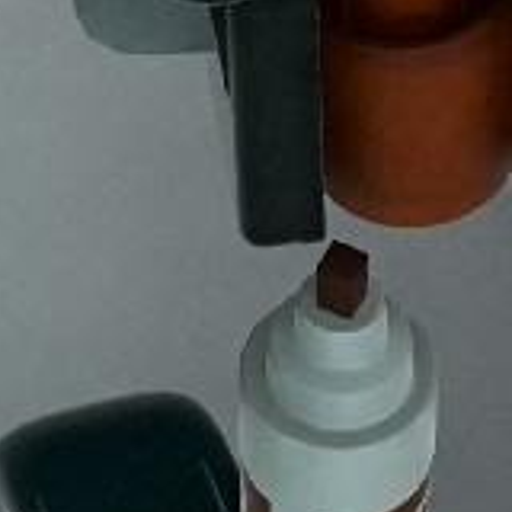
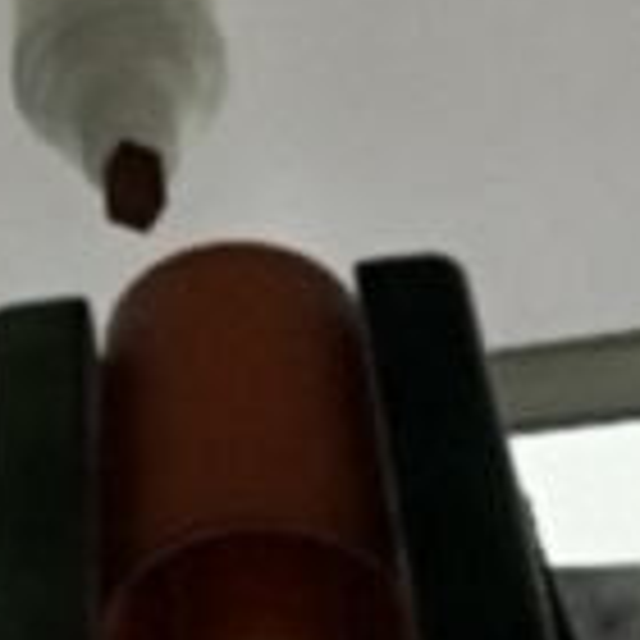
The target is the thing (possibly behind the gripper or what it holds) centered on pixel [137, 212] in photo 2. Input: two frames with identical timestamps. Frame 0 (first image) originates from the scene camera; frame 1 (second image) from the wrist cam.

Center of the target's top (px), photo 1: [342, 259]
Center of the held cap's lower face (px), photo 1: [412, 145]
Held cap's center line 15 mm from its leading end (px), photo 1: [406, 37]
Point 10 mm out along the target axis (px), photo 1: [345, 192]
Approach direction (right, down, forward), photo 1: [0.09, 0.58, 0.81]
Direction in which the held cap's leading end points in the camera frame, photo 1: [0.14, 0.59, 0.79]
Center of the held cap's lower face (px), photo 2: [236, 347]
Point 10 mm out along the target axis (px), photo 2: [147, 301]
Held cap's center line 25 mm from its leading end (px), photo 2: [260, 637]
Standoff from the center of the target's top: 15.9 mm
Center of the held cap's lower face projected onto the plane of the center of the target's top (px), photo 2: [212, 201]
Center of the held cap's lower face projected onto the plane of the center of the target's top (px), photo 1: [406, 252]

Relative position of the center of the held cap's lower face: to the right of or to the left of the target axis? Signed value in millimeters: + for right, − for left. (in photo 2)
5.6

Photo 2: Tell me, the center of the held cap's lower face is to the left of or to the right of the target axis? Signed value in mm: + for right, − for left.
5.6

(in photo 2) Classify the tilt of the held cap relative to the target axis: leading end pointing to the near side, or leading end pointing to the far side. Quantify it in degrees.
Far side, 1 degree
